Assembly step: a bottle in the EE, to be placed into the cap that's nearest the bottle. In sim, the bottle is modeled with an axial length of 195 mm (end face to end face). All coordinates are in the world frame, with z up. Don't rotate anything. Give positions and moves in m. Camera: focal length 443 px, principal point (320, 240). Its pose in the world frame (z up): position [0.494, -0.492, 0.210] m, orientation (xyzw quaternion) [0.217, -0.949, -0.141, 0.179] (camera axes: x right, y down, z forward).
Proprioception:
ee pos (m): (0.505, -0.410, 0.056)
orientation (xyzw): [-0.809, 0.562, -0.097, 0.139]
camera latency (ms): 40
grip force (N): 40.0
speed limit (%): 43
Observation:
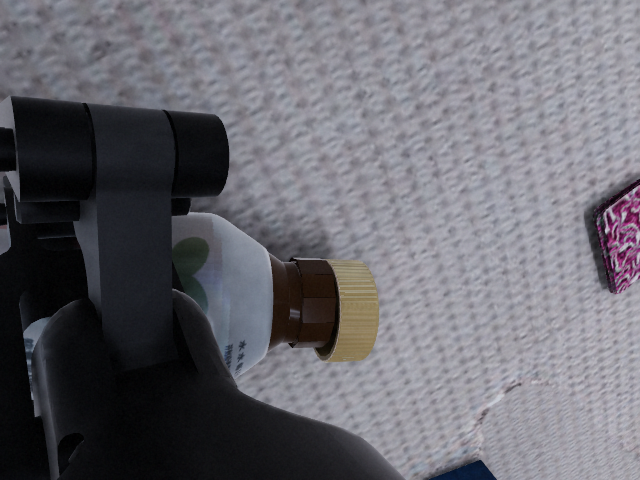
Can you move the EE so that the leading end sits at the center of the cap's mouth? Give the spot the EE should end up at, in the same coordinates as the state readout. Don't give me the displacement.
(0.503, -0.407, 0.056)
